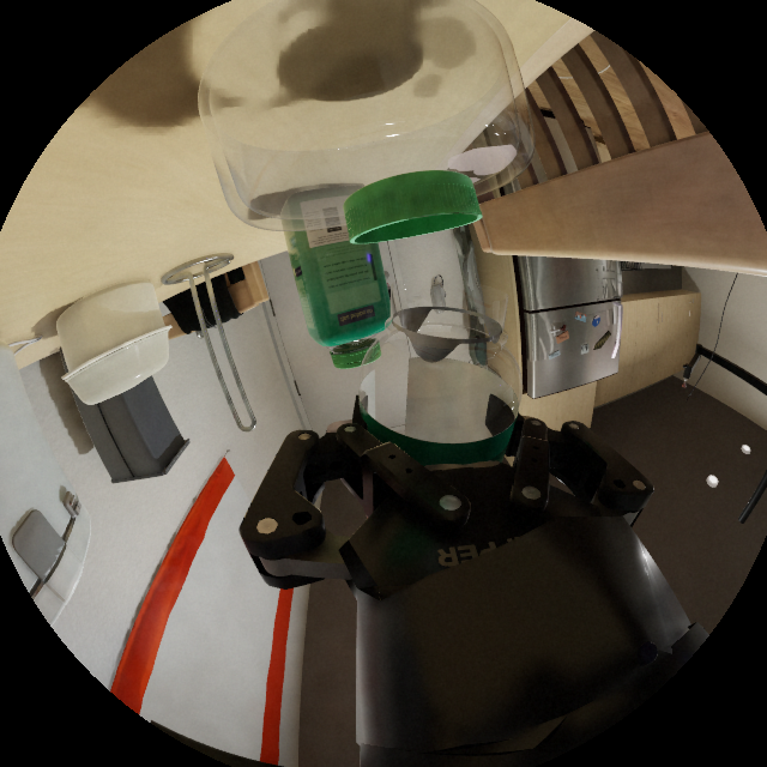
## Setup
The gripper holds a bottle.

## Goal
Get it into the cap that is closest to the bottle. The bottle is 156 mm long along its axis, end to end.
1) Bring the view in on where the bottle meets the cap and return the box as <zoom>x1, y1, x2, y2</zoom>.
<zoom>220, 180, 660, 620</zoom>
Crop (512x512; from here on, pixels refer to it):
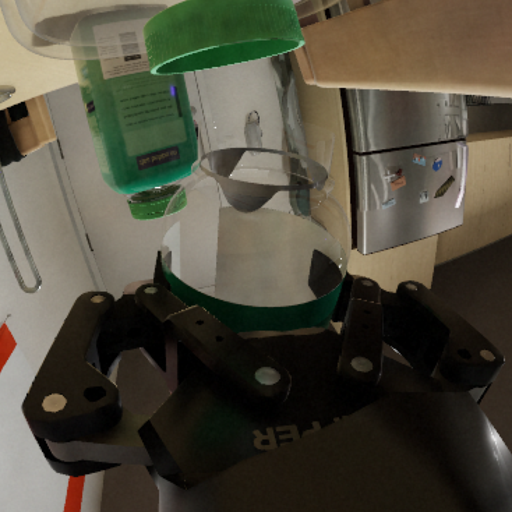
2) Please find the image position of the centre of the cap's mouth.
(227, 55)
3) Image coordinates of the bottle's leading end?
(267, 125)
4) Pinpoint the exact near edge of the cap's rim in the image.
(221, 44)
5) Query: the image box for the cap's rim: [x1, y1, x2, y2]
[155, 39, 299, 71]
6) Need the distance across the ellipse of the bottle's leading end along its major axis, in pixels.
137 px
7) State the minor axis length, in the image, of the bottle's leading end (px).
23 px
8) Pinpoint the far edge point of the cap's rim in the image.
(231, 63)
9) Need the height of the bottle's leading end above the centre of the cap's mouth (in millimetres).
29 mm
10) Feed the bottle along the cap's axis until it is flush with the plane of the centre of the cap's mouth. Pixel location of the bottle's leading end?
(252, 49)
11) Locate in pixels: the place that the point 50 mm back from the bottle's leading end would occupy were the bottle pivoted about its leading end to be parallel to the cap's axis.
(283, 248)
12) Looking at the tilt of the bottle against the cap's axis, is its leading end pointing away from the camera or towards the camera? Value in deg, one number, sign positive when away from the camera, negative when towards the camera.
-5.0
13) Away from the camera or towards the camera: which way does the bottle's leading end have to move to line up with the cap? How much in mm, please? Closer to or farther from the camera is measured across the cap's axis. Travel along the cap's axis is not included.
Hard to tell from this view: somewhere between 3 mm away and 19 mm away. I'd look again from closer, or from another side.
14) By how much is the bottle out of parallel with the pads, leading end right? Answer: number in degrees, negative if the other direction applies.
-0.5
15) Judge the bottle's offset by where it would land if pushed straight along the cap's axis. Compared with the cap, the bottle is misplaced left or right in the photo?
Right
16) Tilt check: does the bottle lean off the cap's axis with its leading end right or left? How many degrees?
right, 13.0 degrees
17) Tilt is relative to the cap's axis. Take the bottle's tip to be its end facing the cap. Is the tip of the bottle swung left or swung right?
It's swung right.
